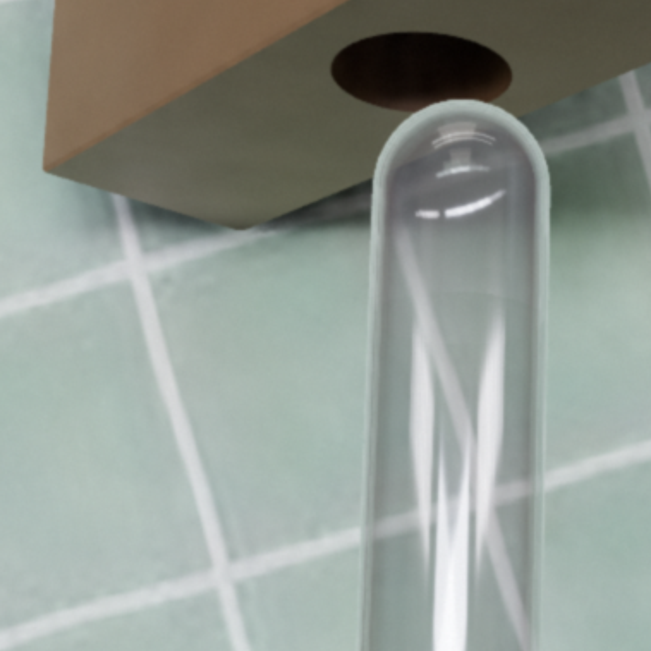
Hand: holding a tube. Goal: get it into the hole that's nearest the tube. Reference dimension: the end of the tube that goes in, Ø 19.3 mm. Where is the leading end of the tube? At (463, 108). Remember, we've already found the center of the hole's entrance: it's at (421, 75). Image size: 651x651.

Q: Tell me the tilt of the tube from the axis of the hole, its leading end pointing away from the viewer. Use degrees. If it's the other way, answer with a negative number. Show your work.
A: If it were straight, the tube would be seen about 66° from end-on
It's seen about 65° from end-on
Its tail end leans 66 - 65 = 1° toward the viewer, so its leading end points away from the viewer
Answer: 1
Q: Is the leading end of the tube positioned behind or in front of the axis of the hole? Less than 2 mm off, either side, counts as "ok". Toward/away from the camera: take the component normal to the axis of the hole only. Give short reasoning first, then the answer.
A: Leading end at (463, 108), hole at (421, 75)
Gap along the axis ≈ 3.8 mm
Pushed straight in, it lands at (464, 75)
Its miss has a component of 0.9 px toward the viewer
Scale that way ≈ 4.02 px/mm
Offset = 0.9 / 4.02 = 0.2 mm
Answer: ok
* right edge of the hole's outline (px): (512, 78)
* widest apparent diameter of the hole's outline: 181 px
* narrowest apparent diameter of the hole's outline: 80 px
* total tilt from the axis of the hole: 2 deg
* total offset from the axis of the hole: 4.8 mm
